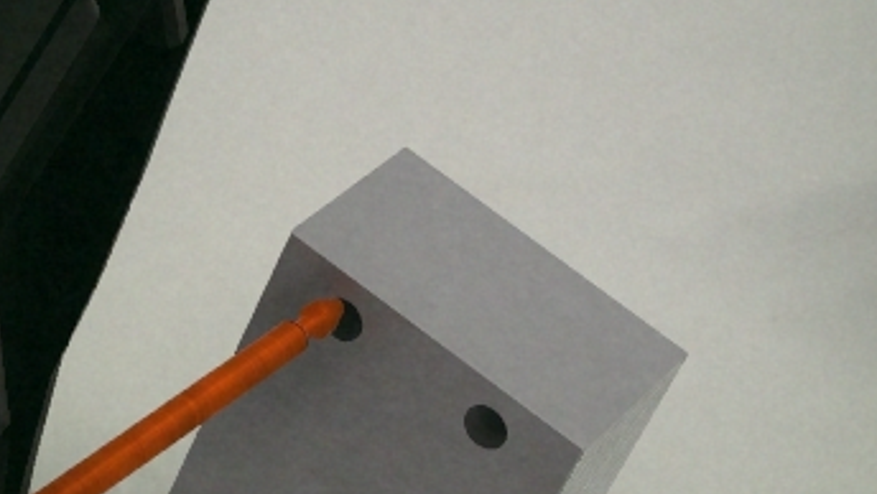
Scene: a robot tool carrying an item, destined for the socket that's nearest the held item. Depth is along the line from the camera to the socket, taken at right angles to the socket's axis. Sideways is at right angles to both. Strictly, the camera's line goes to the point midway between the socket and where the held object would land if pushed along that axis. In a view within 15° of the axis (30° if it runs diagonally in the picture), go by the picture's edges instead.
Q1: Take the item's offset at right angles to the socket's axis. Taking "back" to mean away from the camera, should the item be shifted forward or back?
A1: back
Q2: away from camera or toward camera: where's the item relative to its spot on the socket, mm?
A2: toward camera, 2.6 mm
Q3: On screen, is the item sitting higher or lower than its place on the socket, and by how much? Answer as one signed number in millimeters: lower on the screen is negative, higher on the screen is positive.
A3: +1.8 mm
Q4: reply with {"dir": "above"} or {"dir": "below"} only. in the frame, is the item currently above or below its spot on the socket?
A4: {"dir": "above"}
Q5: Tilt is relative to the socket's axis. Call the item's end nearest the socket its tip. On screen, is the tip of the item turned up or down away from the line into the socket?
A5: down
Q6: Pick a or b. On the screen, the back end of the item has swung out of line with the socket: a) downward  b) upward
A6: b
